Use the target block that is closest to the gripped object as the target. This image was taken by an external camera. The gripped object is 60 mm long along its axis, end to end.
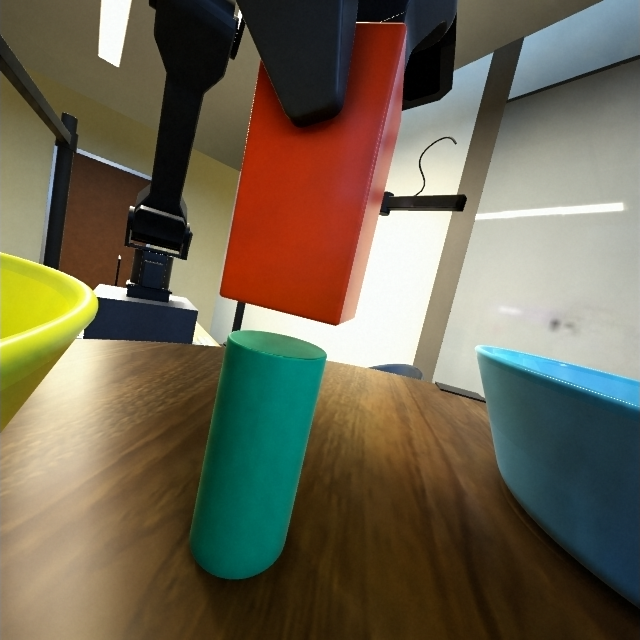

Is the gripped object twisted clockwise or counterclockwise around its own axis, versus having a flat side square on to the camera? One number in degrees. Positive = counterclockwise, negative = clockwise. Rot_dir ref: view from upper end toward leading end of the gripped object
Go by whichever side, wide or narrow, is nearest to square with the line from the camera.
-17
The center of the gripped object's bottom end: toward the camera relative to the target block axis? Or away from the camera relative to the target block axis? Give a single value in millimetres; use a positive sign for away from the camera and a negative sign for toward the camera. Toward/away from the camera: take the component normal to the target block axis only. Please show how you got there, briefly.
Leading end at (295, 309), target block at (279, 342)
Gap along the axis ≈ 10.4 mm
Pushed straight on, it lands at (287, 345)
Its miss has a component of 1.6 px toward the camera
Scale that way ≈ 0.78 px/mm
Offset = 1.6 / 0.78 = 2.1 mm
Final answer: -2.1
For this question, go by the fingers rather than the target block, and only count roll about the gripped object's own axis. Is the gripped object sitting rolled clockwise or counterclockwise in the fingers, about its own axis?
counterclockwise
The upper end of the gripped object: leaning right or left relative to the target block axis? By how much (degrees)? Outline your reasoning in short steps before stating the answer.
Leading end at (295, 309)
30 mm back along its center line: (320, 197)
If it were straight, that would be at (320, 198)
The difference has a component of 0.4 px left
At about 3.85 px/mm, that's 0.4 / 3.85 = 0.1 mm
Its upper end leans asin(0.1 / 30) = 0° that way
Final answer: 0°
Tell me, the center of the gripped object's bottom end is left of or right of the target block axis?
right
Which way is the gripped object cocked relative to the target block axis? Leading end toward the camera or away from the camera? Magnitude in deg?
0°
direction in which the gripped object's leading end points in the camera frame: [-0.22, 0.97, 0.11]
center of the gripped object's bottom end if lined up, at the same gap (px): (287, 307)
